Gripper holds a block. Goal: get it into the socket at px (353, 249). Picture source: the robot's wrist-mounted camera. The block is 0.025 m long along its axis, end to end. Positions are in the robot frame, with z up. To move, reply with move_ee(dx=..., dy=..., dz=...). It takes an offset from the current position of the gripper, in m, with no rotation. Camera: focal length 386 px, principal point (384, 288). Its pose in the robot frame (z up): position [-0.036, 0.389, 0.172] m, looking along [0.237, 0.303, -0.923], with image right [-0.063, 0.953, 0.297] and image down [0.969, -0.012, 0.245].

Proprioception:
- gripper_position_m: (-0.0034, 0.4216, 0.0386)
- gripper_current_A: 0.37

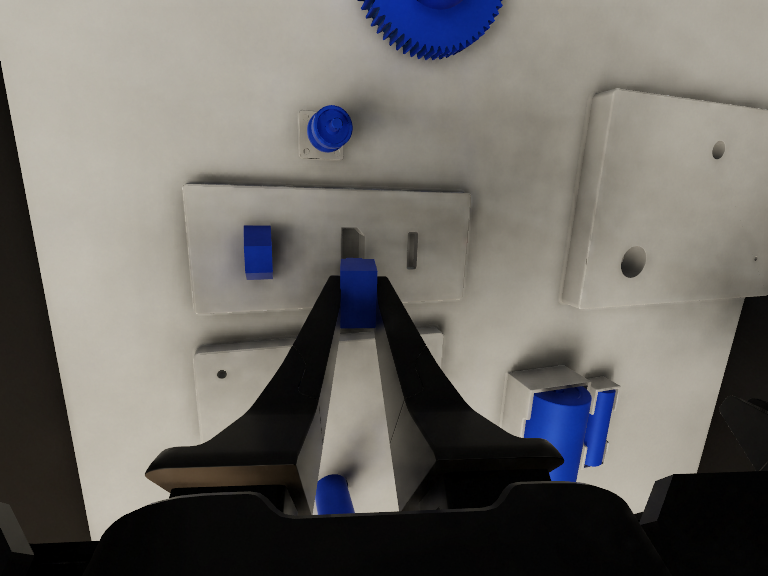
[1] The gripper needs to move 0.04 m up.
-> move_ee(dx=0.0000, dy=0.0000, dz=0.0400)
